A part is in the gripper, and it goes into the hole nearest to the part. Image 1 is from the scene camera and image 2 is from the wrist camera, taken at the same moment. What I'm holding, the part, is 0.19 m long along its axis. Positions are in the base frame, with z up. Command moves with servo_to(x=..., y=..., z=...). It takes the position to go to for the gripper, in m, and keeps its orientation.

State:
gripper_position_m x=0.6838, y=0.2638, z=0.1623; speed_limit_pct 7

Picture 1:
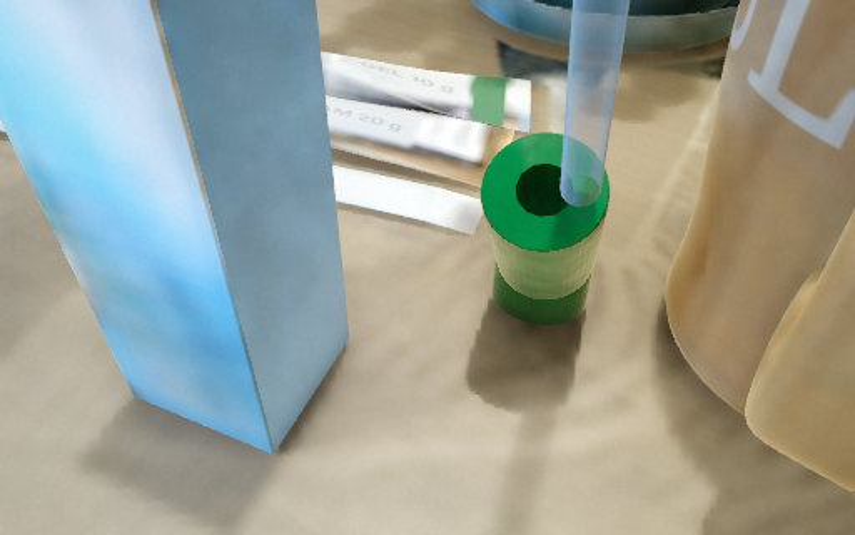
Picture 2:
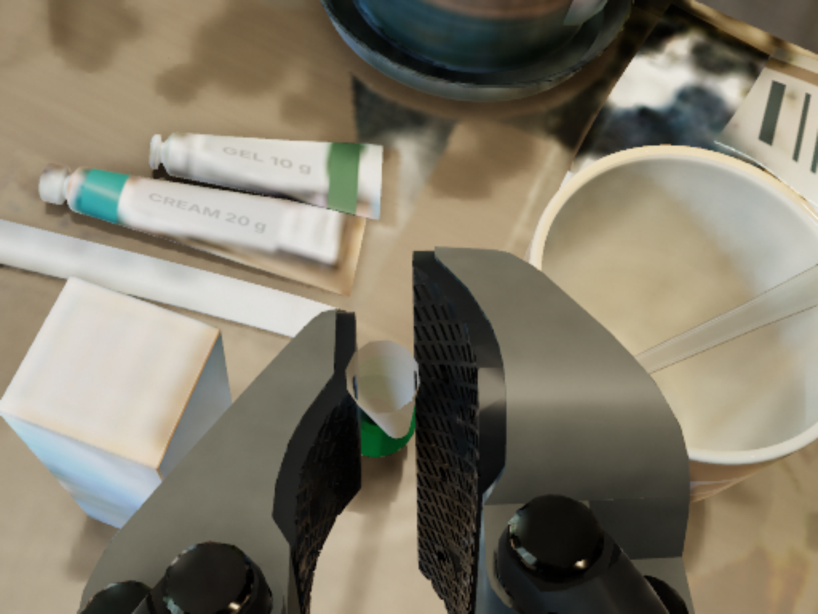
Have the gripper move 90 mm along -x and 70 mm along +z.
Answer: servo_to(x=0.5938, y=0.2638, z=0.2323)
